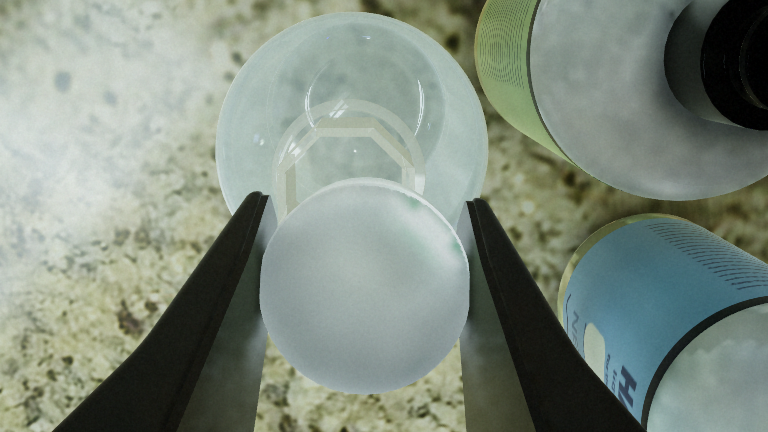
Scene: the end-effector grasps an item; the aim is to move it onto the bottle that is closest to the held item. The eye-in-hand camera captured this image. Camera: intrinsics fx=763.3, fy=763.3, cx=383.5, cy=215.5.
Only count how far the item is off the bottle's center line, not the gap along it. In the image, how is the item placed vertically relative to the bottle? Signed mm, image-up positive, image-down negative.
-10.4 mm

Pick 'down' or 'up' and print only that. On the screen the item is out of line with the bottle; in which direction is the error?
down

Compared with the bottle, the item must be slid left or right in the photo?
Left

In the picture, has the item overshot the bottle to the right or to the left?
It has overshot to the right.

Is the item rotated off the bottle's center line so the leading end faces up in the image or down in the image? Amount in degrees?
Down, 9°

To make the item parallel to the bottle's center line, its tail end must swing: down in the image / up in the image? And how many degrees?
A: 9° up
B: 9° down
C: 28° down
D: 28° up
B
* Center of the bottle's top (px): x=345, y=196
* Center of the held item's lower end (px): x=366, y=270
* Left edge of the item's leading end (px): x=272, y=271
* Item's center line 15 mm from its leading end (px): x=365, y=286
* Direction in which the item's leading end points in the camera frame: [-0.02, -0.07, 1.00]
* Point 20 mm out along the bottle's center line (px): x=341, y=226

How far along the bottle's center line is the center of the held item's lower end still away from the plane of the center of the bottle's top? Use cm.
Unclear from nearly end-on: about 0.20 to 1.50 cm. A side view would settle it.
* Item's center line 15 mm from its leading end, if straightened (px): x=365, y=303
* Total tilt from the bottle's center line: 9°
